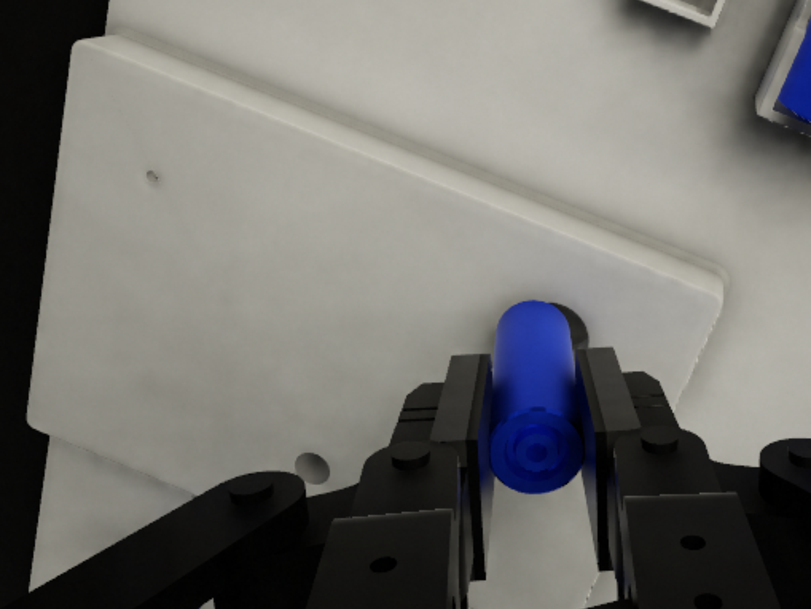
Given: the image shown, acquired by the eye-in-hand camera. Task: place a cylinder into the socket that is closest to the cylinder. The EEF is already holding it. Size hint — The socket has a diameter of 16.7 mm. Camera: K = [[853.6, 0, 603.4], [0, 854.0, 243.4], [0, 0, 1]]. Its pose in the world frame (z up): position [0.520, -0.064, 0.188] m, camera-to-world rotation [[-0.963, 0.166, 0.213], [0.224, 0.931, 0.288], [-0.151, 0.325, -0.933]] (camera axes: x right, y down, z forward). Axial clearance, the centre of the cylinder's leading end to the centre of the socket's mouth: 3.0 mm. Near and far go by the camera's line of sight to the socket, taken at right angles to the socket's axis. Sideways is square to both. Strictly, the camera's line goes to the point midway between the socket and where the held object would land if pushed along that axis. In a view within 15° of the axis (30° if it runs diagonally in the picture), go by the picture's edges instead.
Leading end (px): (532, 334)
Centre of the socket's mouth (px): (550, 338)
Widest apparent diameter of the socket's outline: 76 px
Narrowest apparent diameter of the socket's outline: 66 px
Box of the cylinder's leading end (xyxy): [495, 299, 569, 367]
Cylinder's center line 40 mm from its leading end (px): (535, 424)
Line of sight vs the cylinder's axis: 23.0°
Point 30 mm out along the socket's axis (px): (517, 406)
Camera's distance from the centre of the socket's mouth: 19.0 cm
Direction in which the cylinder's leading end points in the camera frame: [-0.09, -0.29, 0.95]
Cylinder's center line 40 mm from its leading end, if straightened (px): (480, 431)
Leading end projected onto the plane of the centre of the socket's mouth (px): (535, 328)
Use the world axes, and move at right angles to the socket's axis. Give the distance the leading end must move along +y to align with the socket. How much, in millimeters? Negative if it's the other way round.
2.8
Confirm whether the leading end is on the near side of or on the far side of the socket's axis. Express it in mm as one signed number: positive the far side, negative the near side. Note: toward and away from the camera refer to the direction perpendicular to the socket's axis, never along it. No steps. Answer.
-0.5
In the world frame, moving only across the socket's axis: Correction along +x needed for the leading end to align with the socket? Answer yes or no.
No
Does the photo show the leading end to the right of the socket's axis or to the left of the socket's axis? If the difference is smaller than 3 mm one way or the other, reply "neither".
Left
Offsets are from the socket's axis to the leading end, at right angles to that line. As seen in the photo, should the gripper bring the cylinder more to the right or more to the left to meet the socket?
It should bring it more to the right.
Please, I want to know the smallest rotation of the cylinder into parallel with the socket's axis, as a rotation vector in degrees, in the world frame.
[1, 14, 0]
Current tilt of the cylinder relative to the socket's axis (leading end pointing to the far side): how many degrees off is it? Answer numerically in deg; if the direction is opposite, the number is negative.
8.2
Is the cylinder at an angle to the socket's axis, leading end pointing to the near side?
No
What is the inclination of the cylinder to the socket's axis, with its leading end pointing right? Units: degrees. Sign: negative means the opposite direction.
-11.6
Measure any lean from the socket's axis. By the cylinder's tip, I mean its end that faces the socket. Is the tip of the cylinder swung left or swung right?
It's swung left.
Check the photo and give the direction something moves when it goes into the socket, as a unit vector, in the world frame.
[0.00, 0.00, -1.00]
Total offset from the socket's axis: 3.9 mm
